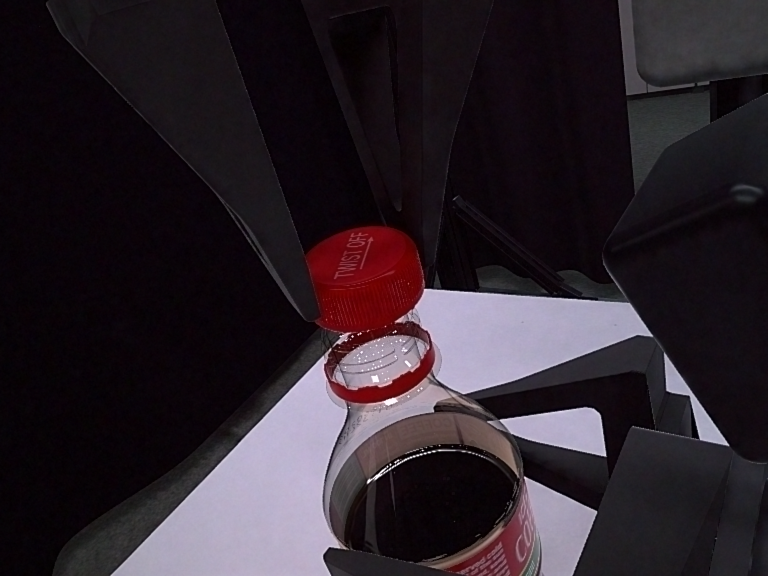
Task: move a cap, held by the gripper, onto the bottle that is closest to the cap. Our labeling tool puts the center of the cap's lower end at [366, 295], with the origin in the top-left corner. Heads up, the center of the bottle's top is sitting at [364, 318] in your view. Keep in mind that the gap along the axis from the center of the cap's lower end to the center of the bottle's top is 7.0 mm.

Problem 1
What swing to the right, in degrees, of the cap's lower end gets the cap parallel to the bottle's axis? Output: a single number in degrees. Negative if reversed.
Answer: 2.6
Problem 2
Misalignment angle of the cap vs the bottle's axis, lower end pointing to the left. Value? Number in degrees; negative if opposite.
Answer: 2.6
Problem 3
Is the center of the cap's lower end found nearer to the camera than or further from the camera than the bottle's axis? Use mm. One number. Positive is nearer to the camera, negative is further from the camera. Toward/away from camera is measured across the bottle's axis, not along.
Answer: 1.7
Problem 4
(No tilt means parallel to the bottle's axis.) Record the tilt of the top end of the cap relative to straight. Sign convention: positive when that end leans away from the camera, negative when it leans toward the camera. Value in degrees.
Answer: -6.8°
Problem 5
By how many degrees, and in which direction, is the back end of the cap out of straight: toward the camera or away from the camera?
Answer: 6.8°, toward the camera
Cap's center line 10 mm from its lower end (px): [357, 263]
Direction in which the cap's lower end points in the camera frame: [0.21, 0.80, 0.56]
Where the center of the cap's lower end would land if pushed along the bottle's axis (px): [374, 318]
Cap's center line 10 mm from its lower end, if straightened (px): [354, 261]
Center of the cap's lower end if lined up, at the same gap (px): [356, 295]
